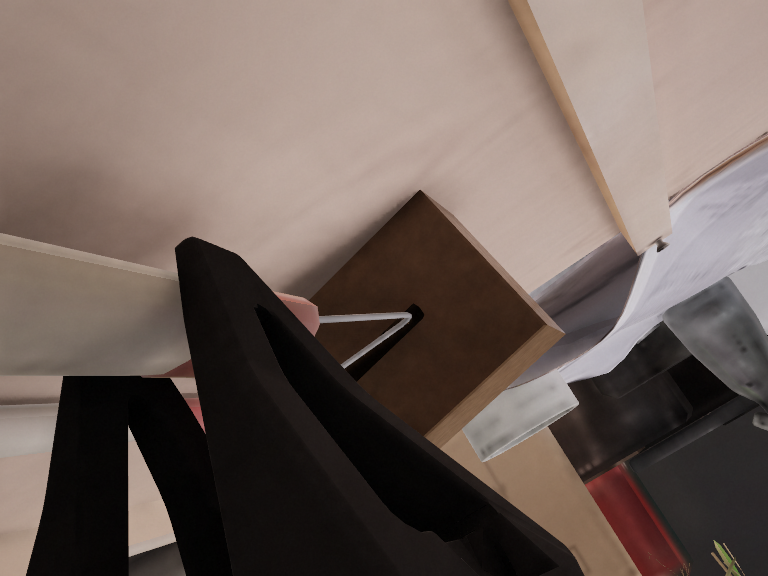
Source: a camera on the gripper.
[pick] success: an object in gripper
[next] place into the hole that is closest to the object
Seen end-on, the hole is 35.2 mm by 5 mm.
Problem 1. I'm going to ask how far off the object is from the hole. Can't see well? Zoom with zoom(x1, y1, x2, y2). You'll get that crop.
zoom(290, 270, 460, 440)
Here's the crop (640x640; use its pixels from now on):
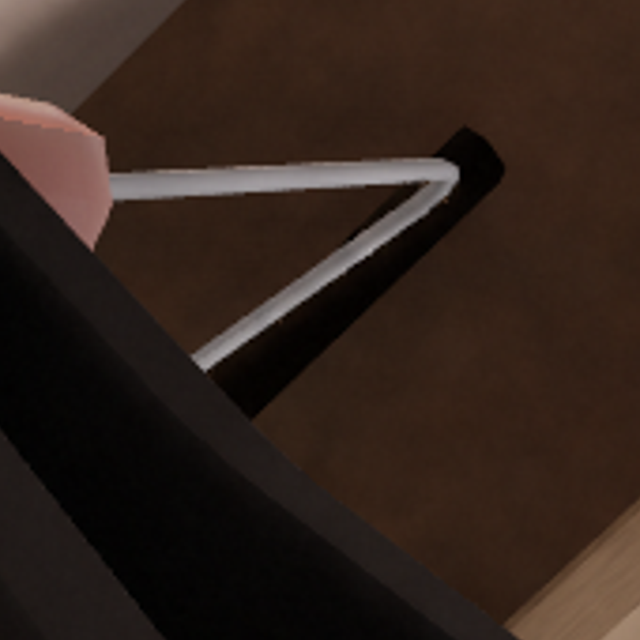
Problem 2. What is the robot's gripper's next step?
Roll the object 9° counterclockwise, as seen from its back end. Then slide it straight in.
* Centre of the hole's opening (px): (318, 310)
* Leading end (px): (299, 294)
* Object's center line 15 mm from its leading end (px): (215, 286)
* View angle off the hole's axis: 21°
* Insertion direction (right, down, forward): [0.34, 0.12, 0.93]
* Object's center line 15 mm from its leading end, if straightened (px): (219, 283)
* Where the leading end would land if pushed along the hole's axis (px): (311, 296)
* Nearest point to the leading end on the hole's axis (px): (306, 309)
